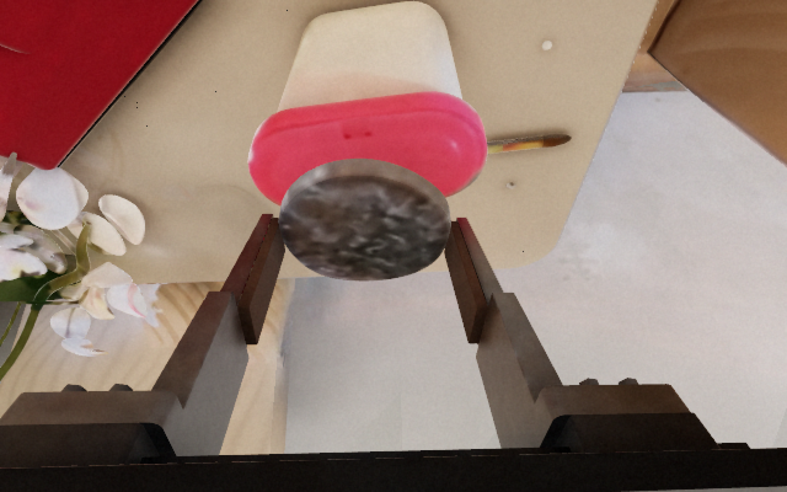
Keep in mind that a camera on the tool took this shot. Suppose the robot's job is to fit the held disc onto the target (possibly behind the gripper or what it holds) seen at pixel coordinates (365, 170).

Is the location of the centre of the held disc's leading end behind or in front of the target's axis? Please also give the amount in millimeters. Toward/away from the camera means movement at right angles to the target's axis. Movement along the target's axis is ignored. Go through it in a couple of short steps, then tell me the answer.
Leading end at (364, 222), target at (365, 170)
Gap along the axis ≈ 29.9 mm
Pushed straight on, it lands at (366, 169)
Its miss has a component of 0.5 px toward the viewer
Scale that way ≈ 1.82 px/mm
Offset = 0.5 / 1.82 = 0.3 mm
Final answer: 0.3 mm in front
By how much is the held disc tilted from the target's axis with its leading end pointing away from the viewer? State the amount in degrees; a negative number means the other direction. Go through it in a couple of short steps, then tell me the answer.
Leading end at (364, 222)
10 mm back along its center line: (363, 243)
If it were straight, that would be at (363, 242)
The difference has a component of 1.4 px away from the viewer
At about 1.74 px/mm, that's 1.4 / 1.74 = 0.8 mm
Its back end leans asin(0.8 / 10) = 5° that way, so its leading end points toward the viewer
Final answer: -5
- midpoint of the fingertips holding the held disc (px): (366, 235)
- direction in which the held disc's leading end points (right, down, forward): [-0.02, -0.83, 0.56]
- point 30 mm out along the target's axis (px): (363, 222)
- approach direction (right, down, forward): [-0.01, -0.78, 0.63]
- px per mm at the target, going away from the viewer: 1.8
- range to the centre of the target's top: 17.1 cm
